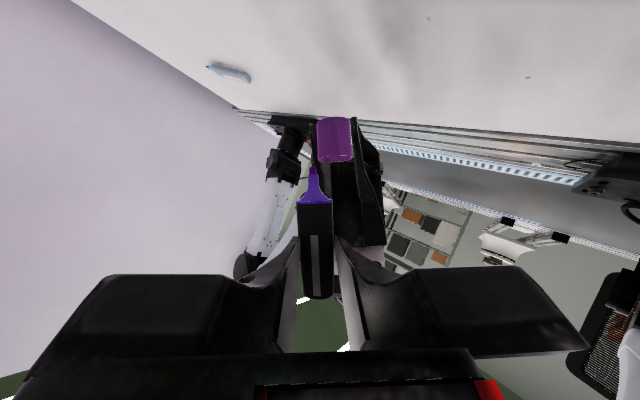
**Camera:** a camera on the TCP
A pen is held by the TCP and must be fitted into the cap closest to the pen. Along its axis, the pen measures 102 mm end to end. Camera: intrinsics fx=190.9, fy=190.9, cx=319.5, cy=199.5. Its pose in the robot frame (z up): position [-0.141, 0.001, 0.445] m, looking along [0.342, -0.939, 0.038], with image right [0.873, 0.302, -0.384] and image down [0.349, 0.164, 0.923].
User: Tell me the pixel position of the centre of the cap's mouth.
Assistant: (335, 159)
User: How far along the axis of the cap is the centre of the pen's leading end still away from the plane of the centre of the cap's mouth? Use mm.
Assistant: 6.2 mm
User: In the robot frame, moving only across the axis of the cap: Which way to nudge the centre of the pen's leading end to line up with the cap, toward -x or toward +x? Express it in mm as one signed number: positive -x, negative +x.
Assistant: -17.5
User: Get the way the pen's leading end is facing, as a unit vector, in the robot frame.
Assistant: [-0.41, -0.10, -0.91]
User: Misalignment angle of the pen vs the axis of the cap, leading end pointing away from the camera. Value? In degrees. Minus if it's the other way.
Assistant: -10
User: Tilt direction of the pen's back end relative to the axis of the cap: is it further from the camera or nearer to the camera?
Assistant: Further
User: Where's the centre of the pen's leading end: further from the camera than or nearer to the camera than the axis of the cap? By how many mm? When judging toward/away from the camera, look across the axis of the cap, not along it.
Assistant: Can't tell exactly from this view: probably between 13.0 mm nearer and 2.0 mm nearer. A closer look or another angle would help.
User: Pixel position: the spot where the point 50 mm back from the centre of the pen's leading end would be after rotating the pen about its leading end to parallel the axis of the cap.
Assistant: (315, 233)
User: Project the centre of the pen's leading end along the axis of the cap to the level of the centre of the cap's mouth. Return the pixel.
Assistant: (312, 157)
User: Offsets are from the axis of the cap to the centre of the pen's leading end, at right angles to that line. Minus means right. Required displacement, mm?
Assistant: -17.3 mm
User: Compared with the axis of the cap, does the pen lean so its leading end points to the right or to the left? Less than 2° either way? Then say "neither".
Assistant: neither
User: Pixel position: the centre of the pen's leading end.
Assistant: (312, 165)
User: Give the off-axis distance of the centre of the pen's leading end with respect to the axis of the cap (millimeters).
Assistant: 18.8 mm
